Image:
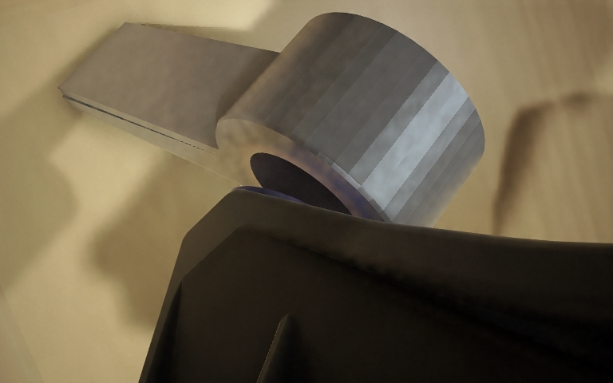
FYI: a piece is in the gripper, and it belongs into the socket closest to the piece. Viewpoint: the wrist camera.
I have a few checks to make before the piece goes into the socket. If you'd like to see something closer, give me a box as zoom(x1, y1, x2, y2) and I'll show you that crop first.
zoom(160, 40, 400, 280)
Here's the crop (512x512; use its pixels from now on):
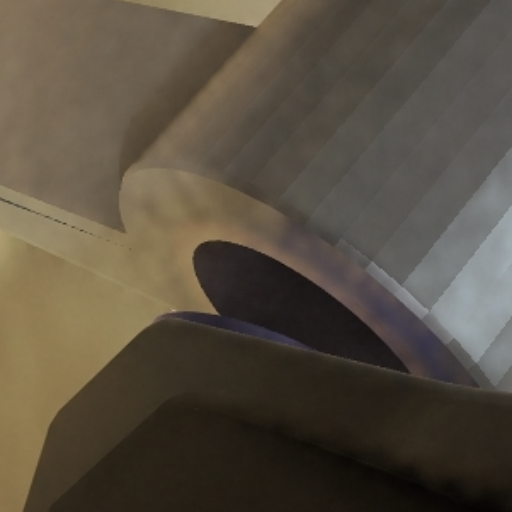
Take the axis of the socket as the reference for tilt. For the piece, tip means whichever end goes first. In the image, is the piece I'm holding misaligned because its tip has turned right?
No
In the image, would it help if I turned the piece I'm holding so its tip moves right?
Yes
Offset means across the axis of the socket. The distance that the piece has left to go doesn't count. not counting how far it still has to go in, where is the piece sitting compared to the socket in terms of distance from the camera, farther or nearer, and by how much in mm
nearer, 2.7 mm
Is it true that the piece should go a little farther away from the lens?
Yes
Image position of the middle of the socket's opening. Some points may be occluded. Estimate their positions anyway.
[309, 344]
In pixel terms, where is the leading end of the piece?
[273, 379]
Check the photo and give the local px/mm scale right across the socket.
14.5
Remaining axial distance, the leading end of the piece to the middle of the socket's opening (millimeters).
4.4 mm
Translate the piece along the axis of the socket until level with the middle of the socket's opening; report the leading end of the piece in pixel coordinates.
[313, 330]
